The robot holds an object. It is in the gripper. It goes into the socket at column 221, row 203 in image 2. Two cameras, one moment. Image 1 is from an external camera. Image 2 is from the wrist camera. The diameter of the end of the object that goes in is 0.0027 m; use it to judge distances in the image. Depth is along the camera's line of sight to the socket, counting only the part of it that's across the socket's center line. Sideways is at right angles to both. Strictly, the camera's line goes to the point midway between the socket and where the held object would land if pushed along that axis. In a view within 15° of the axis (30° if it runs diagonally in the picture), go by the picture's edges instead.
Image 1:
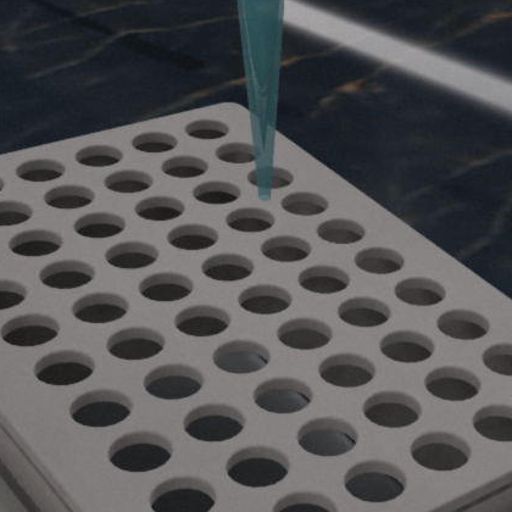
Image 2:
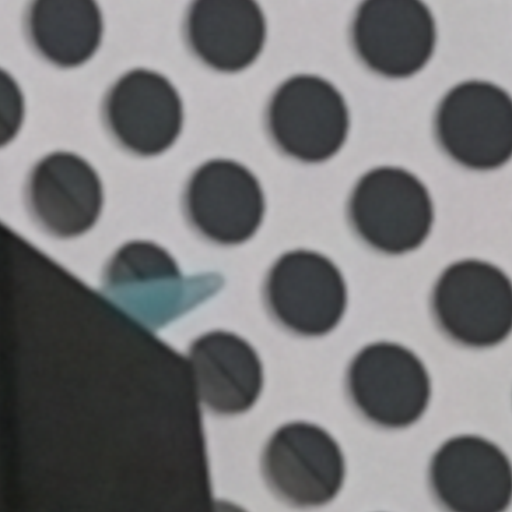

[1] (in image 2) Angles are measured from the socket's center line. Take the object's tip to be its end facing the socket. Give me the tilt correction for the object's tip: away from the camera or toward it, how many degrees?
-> Toward the camera, 2°
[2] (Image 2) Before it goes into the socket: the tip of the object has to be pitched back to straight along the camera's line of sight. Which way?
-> Toward the lens
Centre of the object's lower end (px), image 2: [216, 281]
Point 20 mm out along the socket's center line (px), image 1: [308, 213]
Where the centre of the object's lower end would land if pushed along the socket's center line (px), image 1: [263, 315]
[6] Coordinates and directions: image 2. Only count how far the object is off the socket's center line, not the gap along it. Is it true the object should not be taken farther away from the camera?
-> No
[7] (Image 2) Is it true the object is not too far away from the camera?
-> Yes
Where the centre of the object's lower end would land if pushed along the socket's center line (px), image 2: [295, 244]
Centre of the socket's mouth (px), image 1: [304, 333]
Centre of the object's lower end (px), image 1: [264, 197]
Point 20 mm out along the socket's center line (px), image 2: [136, 237]
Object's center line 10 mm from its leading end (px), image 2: [173, 297]
